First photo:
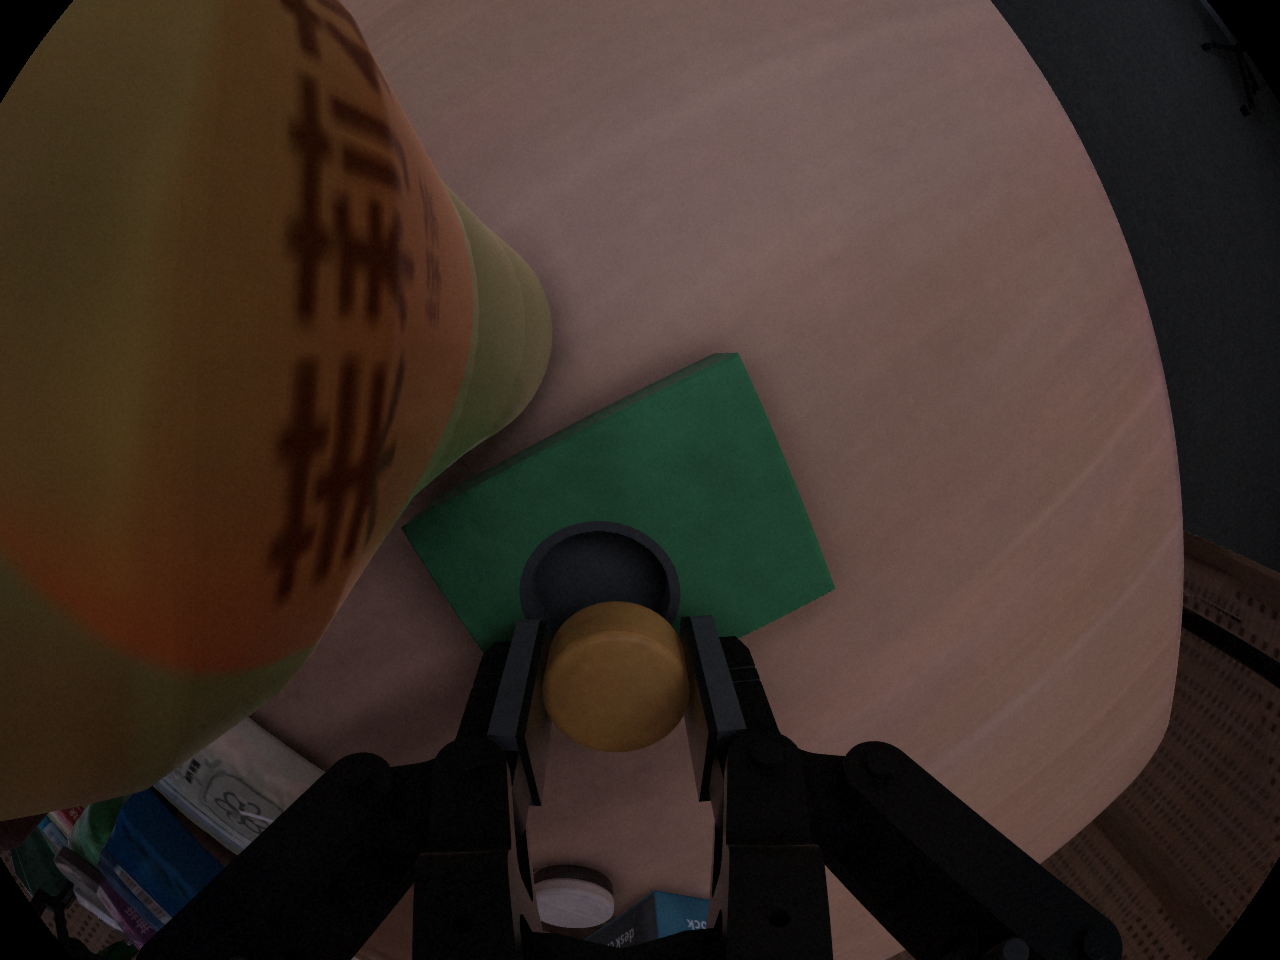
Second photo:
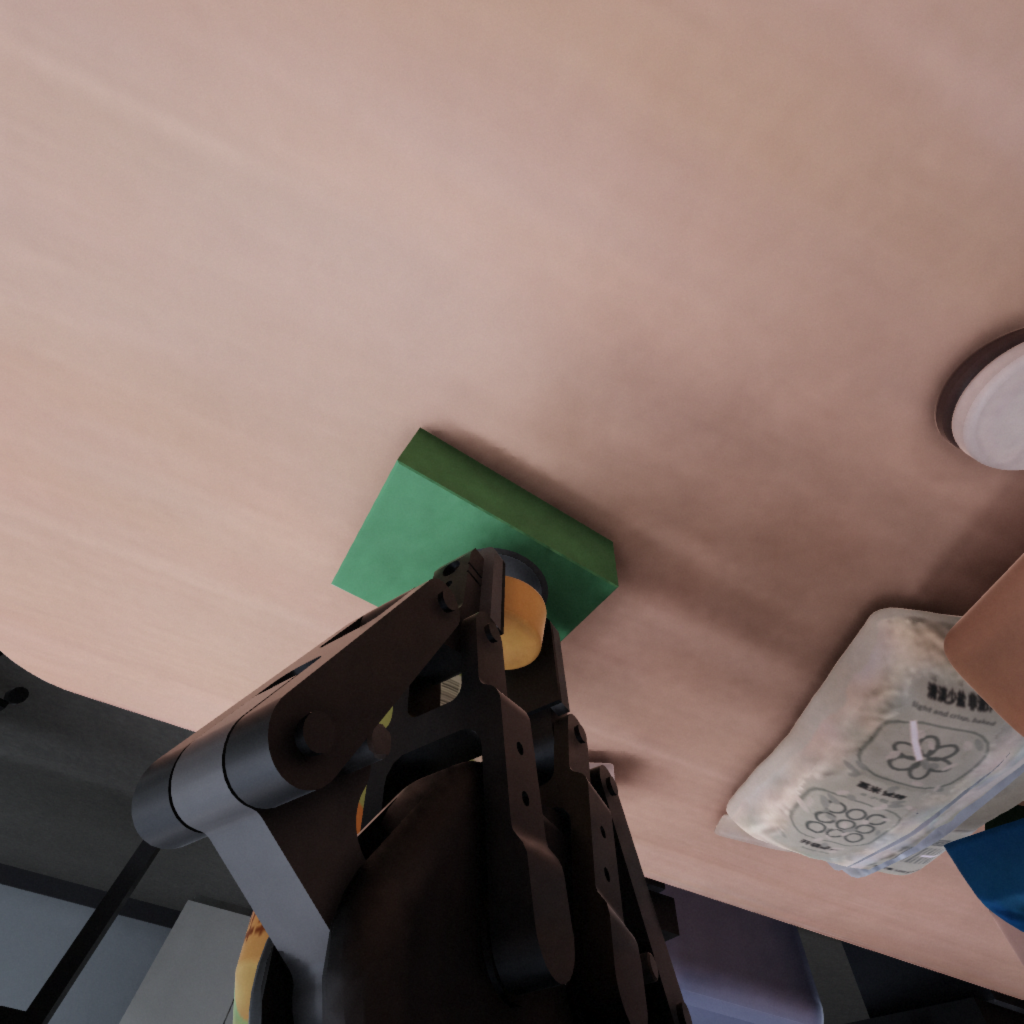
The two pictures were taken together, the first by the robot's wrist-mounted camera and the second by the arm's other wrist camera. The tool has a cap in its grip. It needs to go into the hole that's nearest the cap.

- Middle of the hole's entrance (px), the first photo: (599, 597)
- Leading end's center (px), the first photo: (616, 660)
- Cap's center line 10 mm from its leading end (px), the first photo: (616, 682)
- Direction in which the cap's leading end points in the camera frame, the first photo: [-0.04, -0.16, 0.99]
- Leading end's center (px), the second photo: (503, 605)
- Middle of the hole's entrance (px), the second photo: (496, 589)
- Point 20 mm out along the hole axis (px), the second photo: (488, 627)
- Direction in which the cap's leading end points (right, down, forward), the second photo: [0.17, -0.58, 0.80]
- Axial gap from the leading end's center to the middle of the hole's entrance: 16 mm
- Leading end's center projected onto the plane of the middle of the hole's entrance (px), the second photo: (508, 575)
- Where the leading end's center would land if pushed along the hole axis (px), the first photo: (615, 625)

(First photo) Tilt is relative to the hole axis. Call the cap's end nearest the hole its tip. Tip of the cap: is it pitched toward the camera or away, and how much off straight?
Away, 5°

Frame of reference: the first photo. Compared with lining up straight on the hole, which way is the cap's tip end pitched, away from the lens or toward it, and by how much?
Away from the lens, 5°

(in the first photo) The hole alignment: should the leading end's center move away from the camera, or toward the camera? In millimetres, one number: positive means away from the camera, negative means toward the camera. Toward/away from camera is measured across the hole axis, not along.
-8

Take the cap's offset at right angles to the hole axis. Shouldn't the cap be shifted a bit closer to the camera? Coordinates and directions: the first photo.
Yes

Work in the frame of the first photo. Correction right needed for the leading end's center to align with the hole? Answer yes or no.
No

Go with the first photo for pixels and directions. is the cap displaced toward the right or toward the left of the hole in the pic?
toward the right

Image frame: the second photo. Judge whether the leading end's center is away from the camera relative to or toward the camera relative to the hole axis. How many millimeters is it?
Toward, 8 mm

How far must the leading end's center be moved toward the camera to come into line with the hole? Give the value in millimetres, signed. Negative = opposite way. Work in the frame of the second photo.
-8
